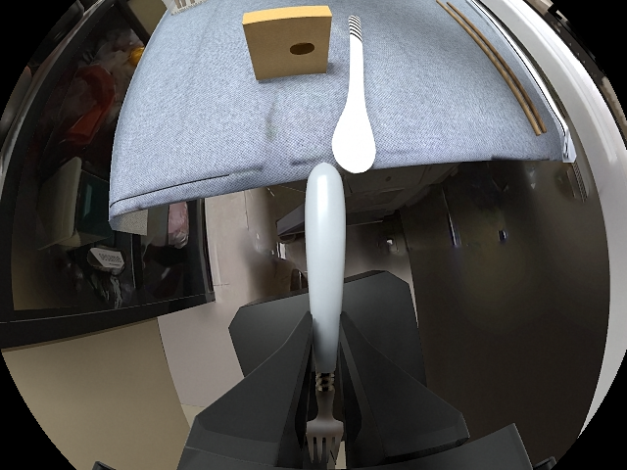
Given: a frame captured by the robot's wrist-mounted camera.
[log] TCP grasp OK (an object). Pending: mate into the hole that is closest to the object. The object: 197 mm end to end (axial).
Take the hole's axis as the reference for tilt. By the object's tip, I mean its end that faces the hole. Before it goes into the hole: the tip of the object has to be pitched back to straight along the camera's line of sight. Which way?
Away from the lens

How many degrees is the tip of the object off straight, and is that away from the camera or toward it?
11°, toward the camera

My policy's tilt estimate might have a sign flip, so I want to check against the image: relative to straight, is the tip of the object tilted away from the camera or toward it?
The tip is tilted toward the camera.

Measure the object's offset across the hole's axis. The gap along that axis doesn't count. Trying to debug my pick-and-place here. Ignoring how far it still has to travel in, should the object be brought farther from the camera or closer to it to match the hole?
Farther

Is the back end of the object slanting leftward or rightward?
It slants leftward.
